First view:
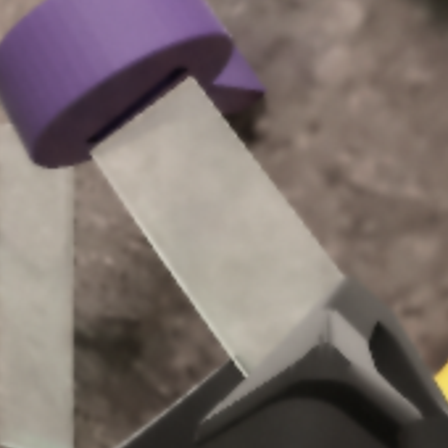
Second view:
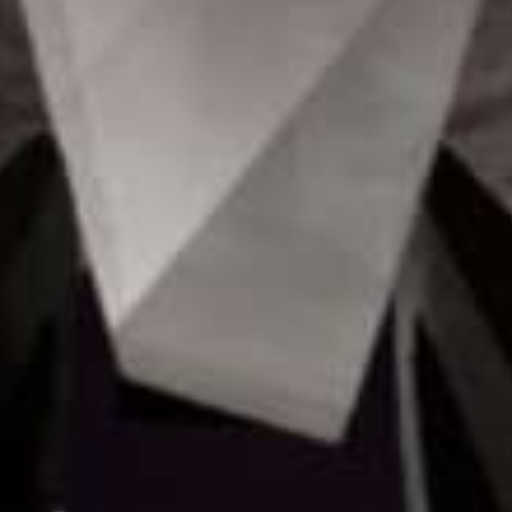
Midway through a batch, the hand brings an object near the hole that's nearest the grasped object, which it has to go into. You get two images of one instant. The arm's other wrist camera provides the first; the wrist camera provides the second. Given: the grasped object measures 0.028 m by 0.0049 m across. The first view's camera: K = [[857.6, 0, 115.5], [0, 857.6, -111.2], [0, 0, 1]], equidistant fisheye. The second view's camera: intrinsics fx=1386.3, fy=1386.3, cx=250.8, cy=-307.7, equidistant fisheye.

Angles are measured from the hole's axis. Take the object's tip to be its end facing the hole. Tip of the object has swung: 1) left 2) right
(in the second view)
2

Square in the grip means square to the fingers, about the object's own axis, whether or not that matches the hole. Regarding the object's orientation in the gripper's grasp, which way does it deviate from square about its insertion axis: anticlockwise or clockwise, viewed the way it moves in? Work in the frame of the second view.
Clockwise

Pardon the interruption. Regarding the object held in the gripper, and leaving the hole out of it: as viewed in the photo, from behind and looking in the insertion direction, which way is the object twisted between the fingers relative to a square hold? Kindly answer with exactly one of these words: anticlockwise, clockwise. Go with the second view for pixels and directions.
clockwise

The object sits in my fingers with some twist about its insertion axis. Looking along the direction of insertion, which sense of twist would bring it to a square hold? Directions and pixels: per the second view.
Counterclockwise

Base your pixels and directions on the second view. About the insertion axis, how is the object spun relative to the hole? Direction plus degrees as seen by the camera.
CW 17.2°

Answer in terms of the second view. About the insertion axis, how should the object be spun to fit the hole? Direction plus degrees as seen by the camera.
CCW 17.2°

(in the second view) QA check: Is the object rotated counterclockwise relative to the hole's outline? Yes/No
No
